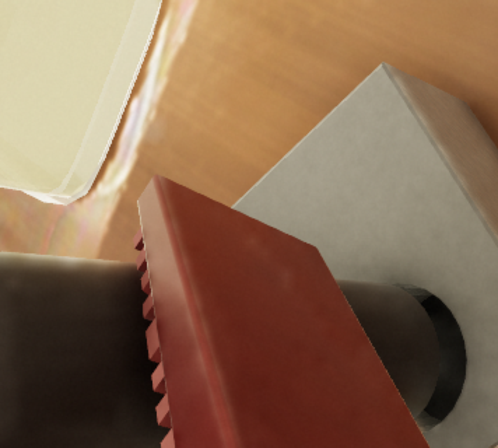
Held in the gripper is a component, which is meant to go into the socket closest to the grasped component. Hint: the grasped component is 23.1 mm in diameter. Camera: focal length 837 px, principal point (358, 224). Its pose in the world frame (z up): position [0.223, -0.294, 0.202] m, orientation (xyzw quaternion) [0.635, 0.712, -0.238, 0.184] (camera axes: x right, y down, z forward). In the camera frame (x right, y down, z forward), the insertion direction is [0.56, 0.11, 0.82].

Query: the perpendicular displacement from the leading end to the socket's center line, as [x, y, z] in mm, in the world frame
[0.1, 2.3, 0.0]

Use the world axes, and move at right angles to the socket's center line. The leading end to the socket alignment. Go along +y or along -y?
+y

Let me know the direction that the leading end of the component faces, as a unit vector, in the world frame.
[0.00, -0.02, -1.00]

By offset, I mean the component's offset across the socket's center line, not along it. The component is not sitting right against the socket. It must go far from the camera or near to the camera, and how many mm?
Near to the camera, by 2.2 mm.

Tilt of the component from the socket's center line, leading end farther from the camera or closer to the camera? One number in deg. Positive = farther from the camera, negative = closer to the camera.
1
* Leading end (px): (379, 356)
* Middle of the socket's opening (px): (399, 359)
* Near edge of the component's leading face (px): (444, 352)
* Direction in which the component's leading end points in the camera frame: [0.55, 0.10, 0.83]
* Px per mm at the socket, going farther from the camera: 5.4
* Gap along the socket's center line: 2.2 mm
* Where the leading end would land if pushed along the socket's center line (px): (387, 355)
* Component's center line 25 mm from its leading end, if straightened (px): (277, 360)
